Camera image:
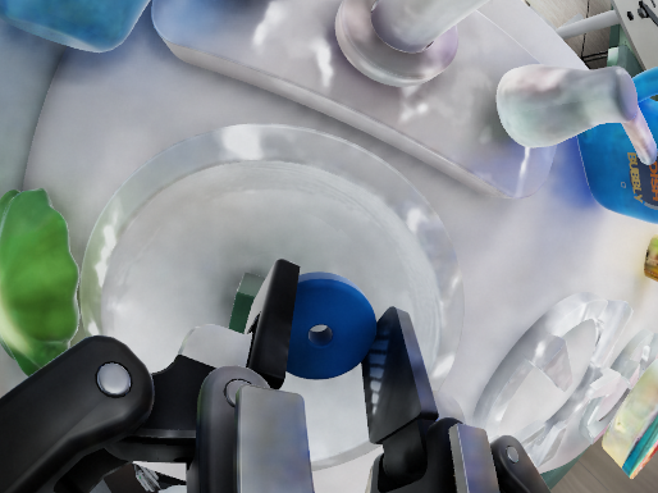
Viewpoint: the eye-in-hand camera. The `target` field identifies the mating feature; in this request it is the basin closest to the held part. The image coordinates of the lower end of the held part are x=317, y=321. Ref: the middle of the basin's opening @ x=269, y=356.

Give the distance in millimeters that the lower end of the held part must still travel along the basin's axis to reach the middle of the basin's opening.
9 mm
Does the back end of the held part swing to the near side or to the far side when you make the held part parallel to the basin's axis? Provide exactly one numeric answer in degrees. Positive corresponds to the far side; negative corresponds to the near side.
1
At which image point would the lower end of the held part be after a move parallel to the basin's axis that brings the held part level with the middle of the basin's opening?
x=314, y=308
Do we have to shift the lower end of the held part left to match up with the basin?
yes
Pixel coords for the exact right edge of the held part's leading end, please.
x=369, y=317
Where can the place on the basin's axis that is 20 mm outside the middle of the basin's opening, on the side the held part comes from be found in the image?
x=268, y=390
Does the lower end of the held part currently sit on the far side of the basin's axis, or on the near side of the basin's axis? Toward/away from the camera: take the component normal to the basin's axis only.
near side
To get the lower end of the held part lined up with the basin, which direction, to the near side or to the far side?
far side
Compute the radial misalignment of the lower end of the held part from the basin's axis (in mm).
26
